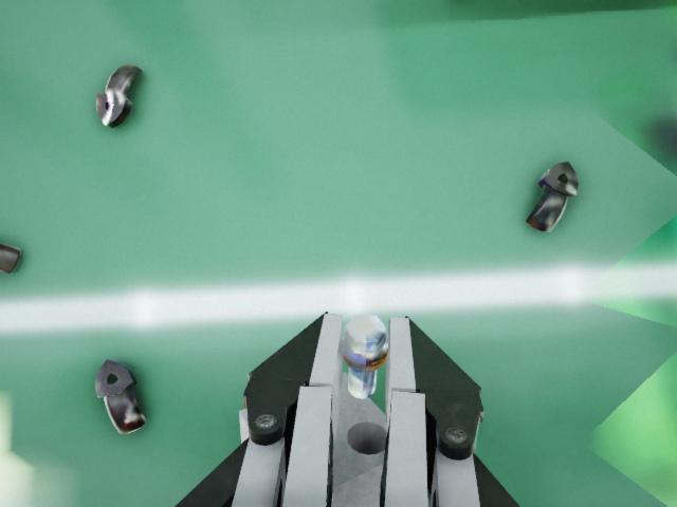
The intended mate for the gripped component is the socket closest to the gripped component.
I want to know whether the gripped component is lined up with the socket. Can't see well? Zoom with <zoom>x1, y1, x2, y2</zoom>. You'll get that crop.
<zoom>250, 260, 460, 470</zoom>
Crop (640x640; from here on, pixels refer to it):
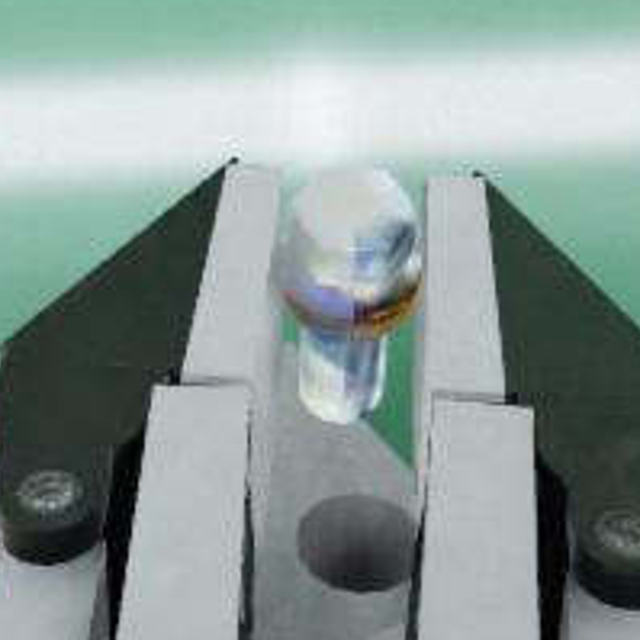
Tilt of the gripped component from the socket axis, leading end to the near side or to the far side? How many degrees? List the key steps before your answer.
Leading end at [340, 392]
30 mm back along its center line: [353, 212]
If it were straight, that would be at [356, 170]
The difference has a component of 35.4 px to the near side
At about 5.3 px/mm, that's 35.4 / 5.3 = 6.7 mm
Its tail end leans asin(6.7 / 30) = 13° that way, so its leading end points to the far side
=> Far side, 13 deg
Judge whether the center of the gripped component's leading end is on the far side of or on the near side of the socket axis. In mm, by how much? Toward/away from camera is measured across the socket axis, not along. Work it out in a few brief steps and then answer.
Leading end at [340, 392], socket at [360, 541]
Gap along the axis ≈ 20.8 mm
Pushed straight in, it lands at [331, 527]
Its miss has a component of 11.0 px to the far side
Scale that way ≈ 6.31 px/mm
Offset = 11.0 / 6.31 = 1.7 mm
=> Far side, 1.7 mm
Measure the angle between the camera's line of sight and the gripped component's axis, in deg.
37 deg
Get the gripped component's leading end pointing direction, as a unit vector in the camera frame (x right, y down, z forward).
[-0.01, 0.78, 0.62]
